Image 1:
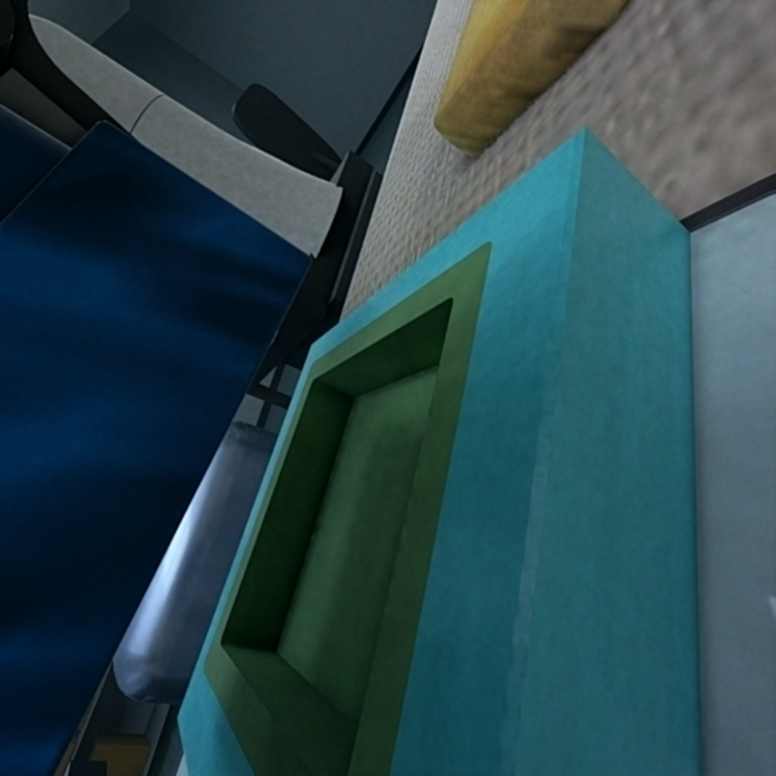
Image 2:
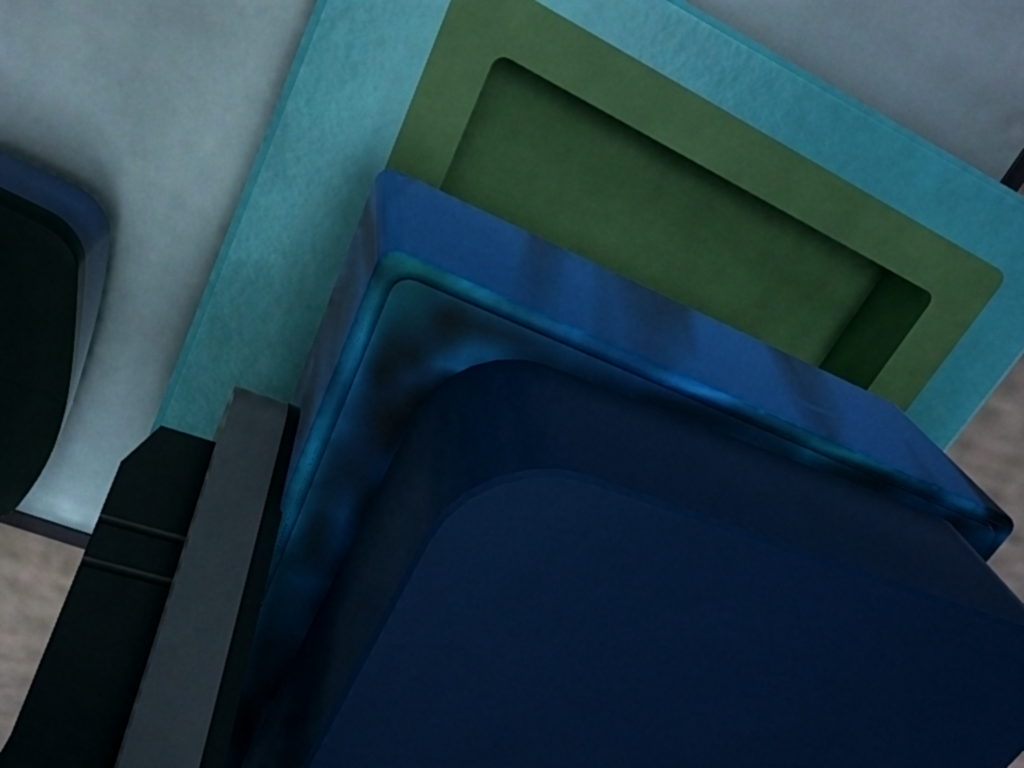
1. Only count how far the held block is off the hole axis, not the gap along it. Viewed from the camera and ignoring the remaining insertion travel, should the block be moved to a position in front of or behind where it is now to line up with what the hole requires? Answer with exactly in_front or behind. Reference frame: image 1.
behind
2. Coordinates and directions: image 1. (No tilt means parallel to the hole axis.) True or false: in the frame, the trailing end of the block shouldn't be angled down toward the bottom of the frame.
False
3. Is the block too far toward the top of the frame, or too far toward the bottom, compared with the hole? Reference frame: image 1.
Too far toward the bottom
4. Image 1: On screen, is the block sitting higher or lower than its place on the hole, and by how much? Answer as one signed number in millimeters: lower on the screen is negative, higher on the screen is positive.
-10.1 mm
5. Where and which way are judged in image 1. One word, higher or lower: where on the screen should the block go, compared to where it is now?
higher
